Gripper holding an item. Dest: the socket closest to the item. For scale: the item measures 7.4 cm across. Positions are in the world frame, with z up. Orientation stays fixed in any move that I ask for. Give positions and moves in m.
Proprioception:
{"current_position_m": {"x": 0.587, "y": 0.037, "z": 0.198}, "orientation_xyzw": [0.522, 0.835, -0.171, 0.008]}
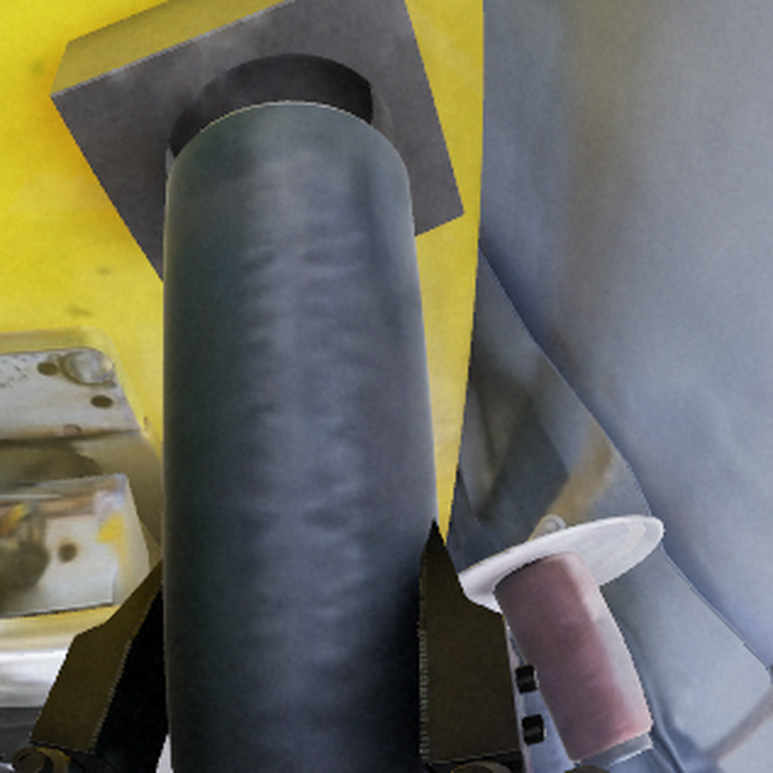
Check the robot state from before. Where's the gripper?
{"x": 0.587, "y": 0.037, "z": 0.198}
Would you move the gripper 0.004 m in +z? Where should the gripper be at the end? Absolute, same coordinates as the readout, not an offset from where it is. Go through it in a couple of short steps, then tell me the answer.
Now at {"x": 0.587, "y": 0.037, "z": 0.198}
Move by {"x": 0.000, "y": 0.000, "z": 0.004}
x: 0.587 + 0.000 = 0.587
y: 0.037 + 0.000 = 0.037
z: 0.198 + 0.004 = 0.202
Answer: {"x": 0.587, "y": 0.037, "z": 0.202}
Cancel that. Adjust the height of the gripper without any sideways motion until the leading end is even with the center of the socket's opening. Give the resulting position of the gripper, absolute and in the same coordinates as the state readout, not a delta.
{"x": 0.587, "y": 0.037, "z": 0.182}
